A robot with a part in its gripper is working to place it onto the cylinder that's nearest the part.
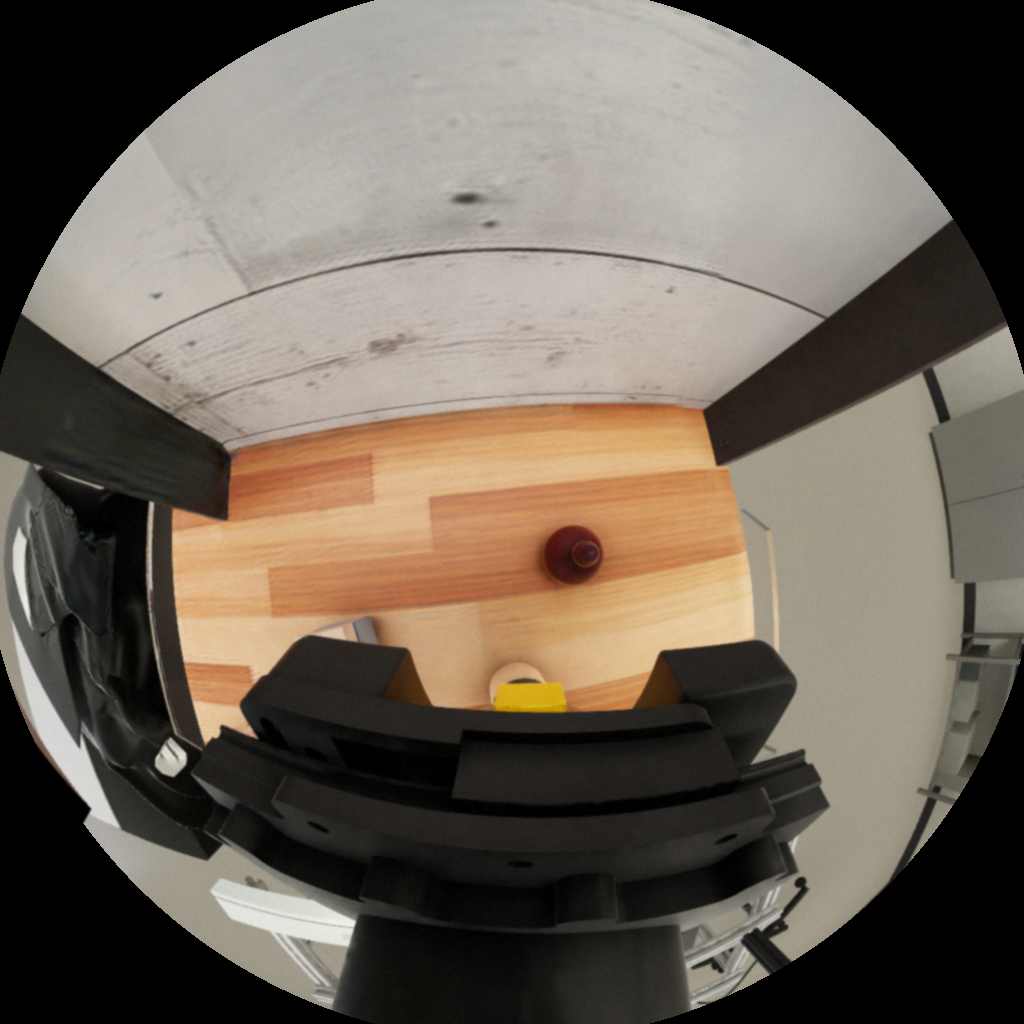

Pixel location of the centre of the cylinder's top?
(523, 706)
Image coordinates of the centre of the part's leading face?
(530, 711)
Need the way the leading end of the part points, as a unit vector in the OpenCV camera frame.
[0.05, 0.15, 0.99]
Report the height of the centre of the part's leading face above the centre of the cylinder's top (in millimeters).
7.2
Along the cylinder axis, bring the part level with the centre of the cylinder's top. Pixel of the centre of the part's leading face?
(528, 706)
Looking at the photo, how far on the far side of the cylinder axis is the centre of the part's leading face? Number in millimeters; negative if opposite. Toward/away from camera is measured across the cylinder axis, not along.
0.9
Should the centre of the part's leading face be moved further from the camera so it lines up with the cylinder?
No
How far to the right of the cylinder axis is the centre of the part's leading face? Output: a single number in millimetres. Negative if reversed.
2.1
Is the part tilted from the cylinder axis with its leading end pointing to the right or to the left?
Right
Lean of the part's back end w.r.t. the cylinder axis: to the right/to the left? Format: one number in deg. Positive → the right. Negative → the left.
-8
